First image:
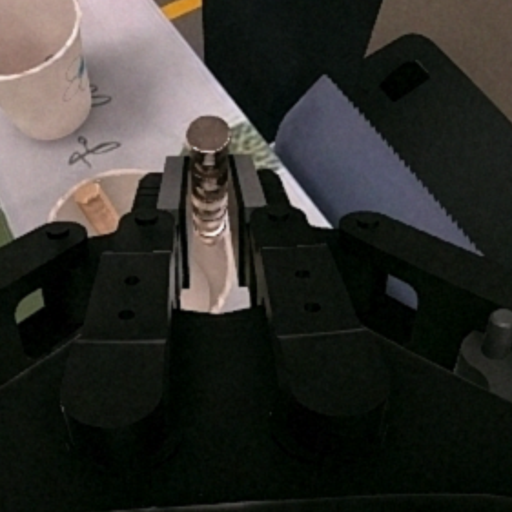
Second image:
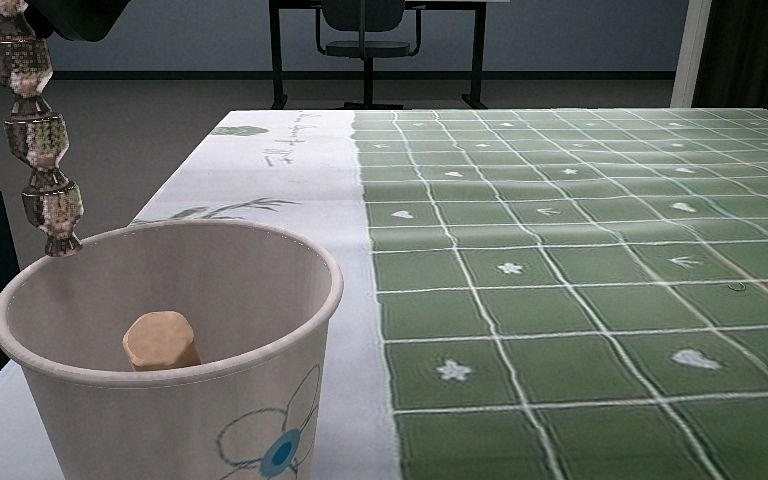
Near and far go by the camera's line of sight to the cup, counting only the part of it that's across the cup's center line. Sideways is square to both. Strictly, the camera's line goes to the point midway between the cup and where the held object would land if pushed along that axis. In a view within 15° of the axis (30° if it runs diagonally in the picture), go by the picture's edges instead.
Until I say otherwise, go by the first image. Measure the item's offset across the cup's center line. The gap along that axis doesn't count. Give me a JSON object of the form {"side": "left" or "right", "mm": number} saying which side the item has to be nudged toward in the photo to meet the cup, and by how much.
{"side": "left", "mm": 30.6}

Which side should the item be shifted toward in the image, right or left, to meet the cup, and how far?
Left, 30.6 mm

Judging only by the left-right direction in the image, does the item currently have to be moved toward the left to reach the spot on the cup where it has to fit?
Yes
